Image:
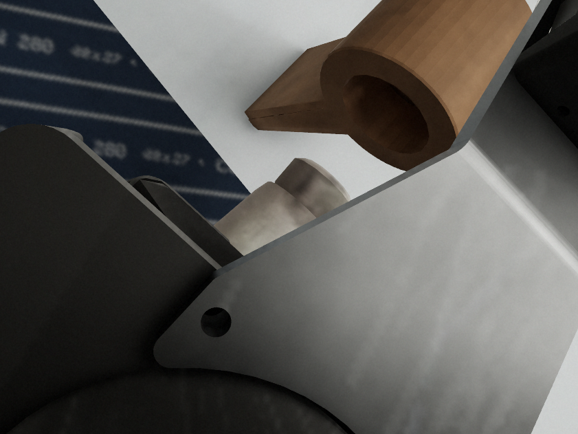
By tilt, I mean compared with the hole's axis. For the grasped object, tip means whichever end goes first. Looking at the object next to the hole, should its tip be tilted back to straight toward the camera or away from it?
Its tip should be tilted back away from the camera.
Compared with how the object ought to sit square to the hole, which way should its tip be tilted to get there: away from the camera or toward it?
Away from the camera
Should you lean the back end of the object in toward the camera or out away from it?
toward
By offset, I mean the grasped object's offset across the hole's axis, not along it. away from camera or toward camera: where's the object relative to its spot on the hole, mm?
away from camera, 15.2 mm
